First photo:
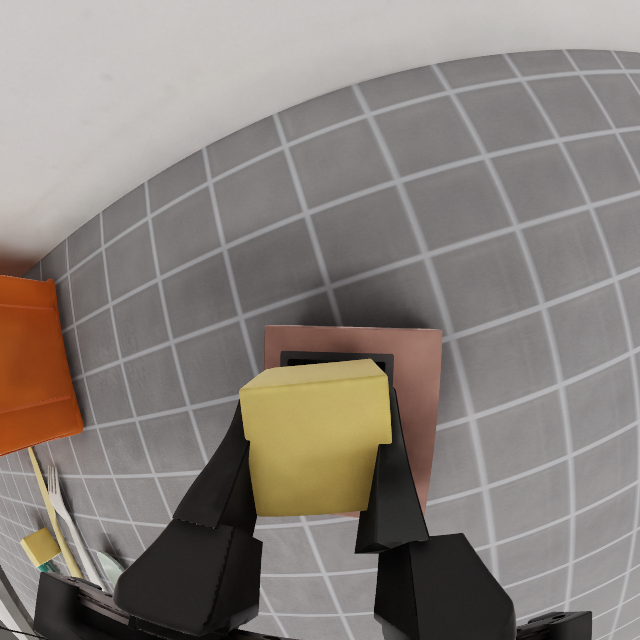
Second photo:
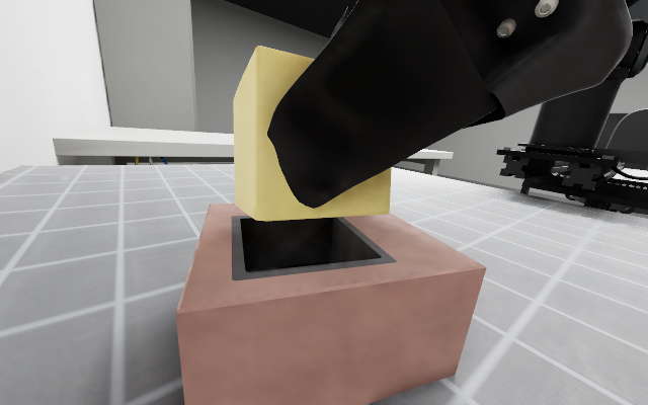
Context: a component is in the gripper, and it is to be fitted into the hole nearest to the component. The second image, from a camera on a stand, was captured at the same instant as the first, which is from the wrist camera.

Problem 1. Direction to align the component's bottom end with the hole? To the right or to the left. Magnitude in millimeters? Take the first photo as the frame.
1.6 mm right

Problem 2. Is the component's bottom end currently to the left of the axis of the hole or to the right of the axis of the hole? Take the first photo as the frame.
left

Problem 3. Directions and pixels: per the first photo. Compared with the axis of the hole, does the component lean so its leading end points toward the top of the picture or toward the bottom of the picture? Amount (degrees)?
0°

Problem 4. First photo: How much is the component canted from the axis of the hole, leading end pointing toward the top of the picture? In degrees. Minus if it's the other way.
0

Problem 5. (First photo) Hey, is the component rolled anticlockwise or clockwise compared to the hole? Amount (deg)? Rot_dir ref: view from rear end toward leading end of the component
6° anticlockwise

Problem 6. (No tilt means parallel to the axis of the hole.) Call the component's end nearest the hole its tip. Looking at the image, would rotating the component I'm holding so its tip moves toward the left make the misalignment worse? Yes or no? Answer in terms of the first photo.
Yes

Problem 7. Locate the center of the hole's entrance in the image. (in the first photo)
(333, 409)

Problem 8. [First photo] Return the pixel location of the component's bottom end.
(323, 414)

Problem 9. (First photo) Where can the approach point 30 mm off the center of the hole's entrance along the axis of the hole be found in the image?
(310, 435)

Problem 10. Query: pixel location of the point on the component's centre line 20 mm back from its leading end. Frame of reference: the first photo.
(320, 434)

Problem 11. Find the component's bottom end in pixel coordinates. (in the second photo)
(304, 209)

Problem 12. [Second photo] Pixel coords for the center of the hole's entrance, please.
(302, 235)

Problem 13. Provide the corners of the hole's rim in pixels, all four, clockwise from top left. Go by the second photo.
(240, 218), (334, 214), (382, 257), (243, 273)

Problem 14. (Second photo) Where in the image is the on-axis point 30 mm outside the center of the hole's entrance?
(308, 135)

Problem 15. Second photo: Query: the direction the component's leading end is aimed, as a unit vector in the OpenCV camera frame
[-0.01, 1.00, 0.09]

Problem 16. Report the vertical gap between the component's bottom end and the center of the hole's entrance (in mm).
8.9

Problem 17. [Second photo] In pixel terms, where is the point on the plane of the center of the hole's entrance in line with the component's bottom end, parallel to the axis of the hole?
(302, 237)

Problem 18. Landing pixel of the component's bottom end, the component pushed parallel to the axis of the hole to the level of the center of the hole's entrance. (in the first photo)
(329, 408)

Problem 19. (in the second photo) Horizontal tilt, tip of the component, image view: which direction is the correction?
Left
